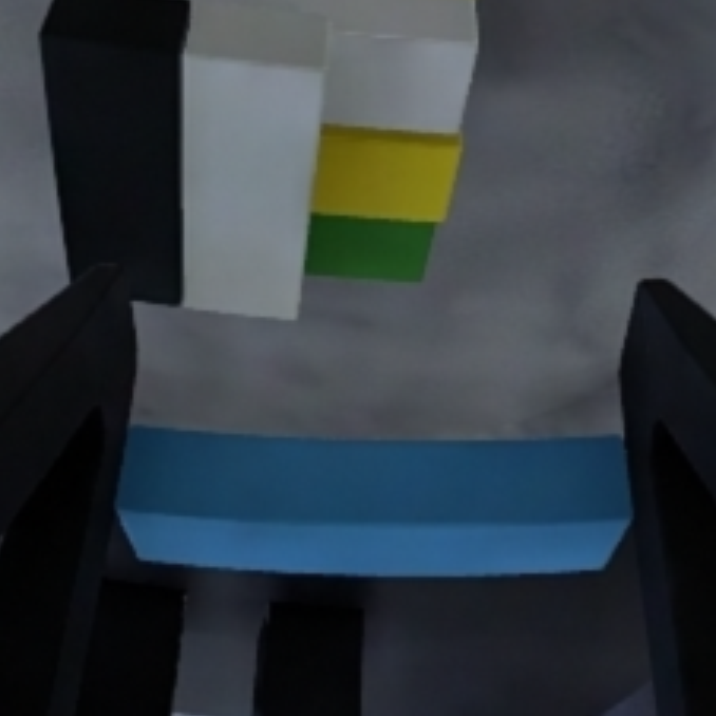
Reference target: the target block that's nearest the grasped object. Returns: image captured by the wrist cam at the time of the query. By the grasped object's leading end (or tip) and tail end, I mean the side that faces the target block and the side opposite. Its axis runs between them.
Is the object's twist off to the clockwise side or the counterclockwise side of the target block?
counterclockwise

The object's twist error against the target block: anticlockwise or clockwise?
The twist error is anticlockwise.

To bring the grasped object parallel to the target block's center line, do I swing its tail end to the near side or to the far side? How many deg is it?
1° to the near side

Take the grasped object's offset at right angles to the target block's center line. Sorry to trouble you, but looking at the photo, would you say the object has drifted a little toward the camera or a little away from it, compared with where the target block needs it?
toward

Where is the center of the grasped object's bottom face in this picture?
x=374, y=469

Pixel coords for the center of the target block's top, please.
x=382, y=183

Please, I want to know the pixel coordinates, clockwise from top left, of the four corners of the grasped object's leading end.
x=127, y=422, x=623, y=432, x=596, y=492, x=149, y=483

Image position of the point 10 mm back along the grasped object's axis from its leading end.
x=372, y=551

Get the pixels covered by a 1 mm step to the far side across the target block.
4.7

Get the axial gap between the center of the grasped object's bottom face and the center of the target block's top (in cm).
4.46

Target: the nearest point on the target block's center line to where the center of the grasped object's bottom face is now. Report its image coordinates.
x=377, y=476

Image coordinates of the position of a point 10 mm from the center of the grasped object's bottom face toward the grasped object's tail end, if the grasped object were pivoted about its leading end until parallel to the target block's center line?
x=372, y=550

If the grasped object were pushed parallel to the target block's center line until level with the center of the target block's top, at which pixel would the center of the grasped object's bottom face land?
x=379, y=173
